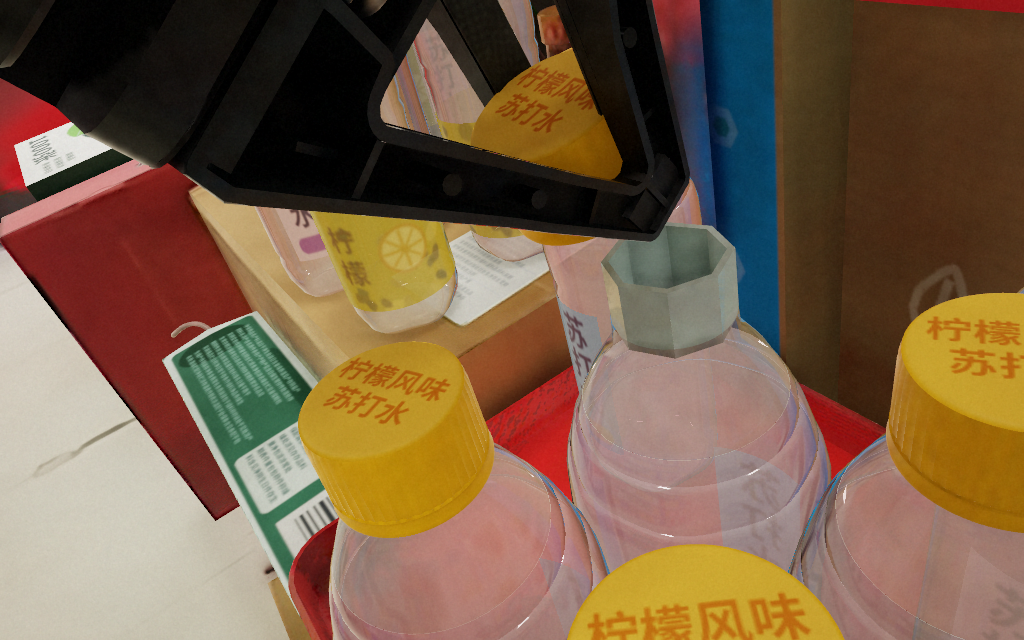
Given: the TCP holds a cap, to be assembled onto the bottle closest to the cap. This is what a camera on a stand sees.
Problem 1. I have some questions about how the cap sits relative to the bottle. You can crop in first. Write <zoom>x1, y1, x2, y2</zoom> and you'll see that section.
<zoom>380, 30, 810, 460</zoom>
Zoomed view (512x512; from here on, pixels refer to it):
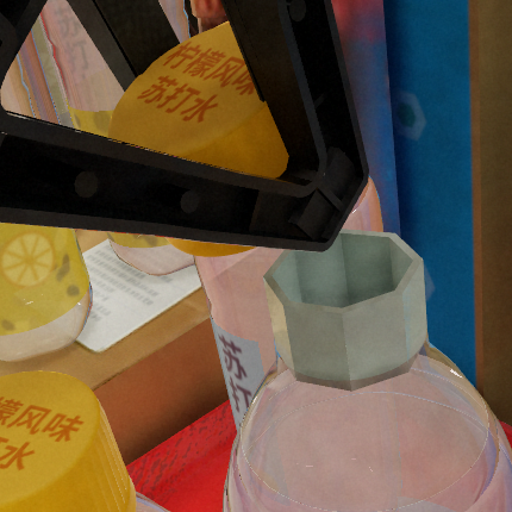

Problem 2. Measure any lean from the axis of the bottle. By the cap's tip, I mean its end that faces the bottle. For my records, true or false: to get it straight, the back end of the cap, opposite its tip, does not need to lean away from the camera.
False

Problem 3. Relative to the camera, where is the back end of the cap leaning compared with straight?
Toward the camera

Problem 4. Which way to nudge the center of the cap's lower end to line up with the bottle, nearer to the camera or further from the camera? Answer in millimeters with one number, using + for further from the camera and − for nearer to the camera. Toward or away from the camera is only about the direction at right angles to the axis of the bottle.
-0.2

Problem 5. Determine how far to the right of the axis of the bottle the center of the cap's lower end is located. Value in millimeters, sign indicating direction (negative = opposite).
-12.3

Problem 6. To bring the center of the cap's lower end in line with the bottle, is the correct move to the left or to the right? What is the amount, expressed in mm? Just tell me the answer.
Right, 12.3 mm

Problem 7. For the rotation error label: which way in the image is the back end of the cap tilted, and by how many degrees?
Left, 14°

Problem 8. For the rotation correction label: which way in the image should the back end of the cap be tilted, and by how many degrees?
Right, 14°

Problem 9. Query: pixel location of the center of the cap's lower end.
[249, 181]

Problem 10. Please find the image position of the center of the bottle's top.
[341, 268]

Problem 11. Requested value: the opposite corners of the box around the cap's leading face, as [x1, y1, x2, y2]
[160, 111, 347, 257]

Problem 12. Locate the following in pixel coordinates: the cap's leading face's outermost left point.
[159, 217]

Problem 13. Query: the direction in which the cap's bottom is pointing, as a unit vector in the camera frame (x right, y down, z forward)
[0.47, 0.60, 0.65]

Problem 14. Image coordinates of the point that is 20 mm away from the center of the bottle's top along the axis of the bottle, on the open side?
[327, 157]

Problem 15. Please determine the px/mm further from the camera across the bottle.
3.3

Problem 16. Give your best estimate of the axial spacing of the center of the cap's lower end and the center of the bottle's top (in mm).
18.4 mm

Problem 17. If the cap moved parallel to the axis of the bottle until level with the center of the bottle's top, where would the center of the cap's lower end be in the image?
[267, 279]
